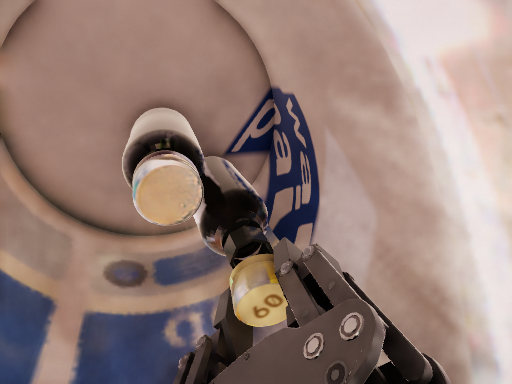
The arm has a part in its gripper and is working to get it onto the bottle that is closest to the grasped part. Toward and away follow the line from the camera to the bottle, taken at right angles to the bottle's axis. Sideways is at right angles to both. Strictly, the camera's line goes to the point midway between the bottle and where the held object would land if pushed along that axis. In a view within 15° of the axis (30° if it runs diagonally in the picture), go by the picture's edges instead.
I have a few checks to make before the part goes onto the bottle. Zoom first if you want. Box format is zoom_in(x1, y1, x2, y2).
zoom_in(200, 210, 330, 340)
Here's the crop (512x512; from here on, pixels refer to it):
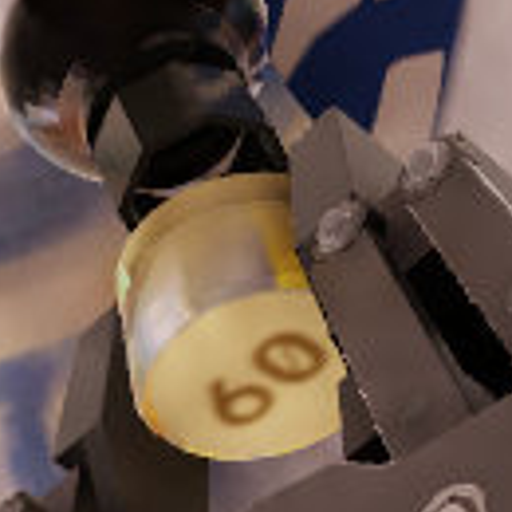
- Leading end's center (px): (240, 263)
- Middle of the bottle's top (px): (208, 193)
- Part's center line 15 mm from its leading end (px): (263, 367)
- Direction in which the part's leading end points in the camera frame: [-0.14, -0.49, 0.86]
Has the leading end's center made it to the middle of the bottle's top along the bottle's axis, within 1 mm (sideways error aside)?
No
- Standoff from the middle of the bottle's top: 13.8 mm
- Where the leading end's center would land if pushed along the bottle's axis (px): (203, 194)
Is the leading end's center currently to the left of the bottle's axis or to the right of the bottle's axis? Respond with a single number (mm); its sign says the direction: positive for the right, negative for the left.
-0.6
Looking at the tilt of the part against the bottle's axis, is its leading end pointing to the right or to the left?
Right
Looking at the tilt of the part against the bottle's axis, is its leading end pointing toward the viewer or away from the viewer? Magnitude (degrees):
Toward, 2°
